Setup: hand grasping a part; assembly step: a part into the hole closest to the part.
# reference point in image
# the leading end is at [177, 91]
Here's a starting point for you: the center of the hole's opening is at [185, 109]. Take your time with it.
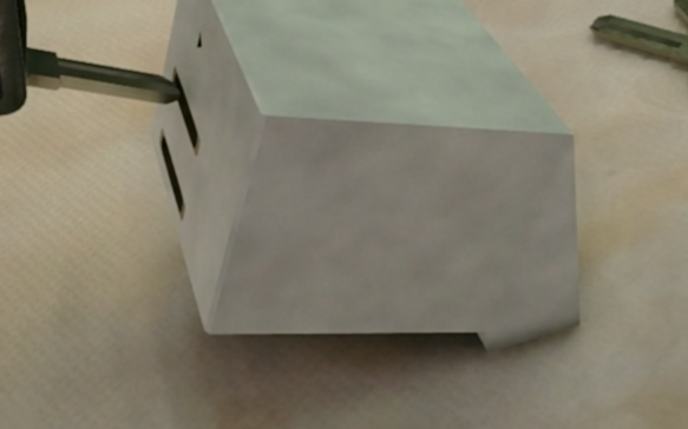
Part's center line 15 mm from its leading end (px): [79, 75]
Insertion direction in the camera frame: [0.95, 0.05, 0.32]
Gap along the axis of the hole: 1.0 mm
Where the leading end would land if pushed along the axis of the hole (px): [183, 92]
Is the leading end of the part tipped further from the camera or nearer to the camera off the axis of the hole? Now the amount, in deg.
3 deg further
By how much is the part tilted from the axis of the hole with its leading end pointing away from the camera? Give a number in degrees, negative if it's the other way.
3
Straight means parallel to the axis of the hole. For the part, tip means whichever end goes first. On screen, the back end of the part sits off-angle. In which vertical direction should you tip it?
Down
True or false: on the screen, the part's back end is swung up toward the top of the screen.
True
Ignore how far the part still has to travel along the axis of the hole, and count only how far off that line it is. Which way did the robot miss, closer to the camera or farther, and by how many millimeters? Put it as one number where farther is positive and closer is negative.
+1.5 mm
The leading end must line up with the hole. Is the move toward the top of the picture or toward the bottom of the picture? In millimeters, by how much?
2.6 mm down
